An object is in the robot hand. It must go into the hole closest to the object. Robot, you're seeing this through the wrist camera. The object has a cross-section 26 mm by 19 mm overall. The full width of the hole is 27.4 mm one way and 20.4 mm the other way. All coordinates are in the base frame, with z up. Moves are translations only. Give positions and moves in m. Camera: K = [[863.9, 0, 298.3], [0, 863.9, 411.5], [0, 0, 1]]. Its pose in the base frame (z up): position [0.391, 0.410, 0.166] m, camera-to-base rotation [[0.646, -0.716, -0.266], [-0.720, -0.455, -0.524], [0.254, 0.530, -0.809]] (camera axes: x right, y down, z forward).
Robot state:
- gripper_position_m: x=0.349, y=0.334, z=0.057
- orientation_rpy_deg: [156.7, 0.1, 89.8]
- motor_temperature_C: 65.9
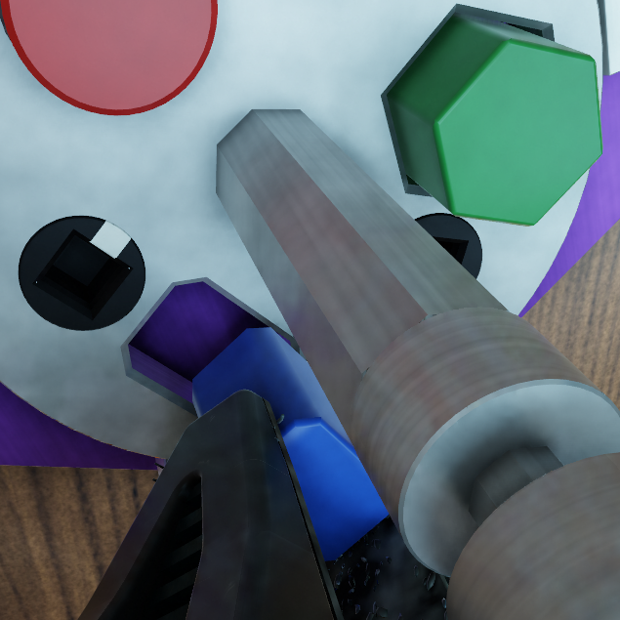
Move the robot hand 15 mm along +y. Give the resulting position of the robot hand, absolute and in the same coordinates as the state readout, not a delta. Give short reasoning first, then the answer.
Now at x=0.349, y=0.334, z=0.057
Move by x=0.000, y=0.015, z=0.000
x: 0.349 + 0.000 = 0.349
y: 0.334 + 0.015 = 0.349
z: 0.057 + 0.000 = 0.057
So: x=0.349, y=0.349, z=0.057
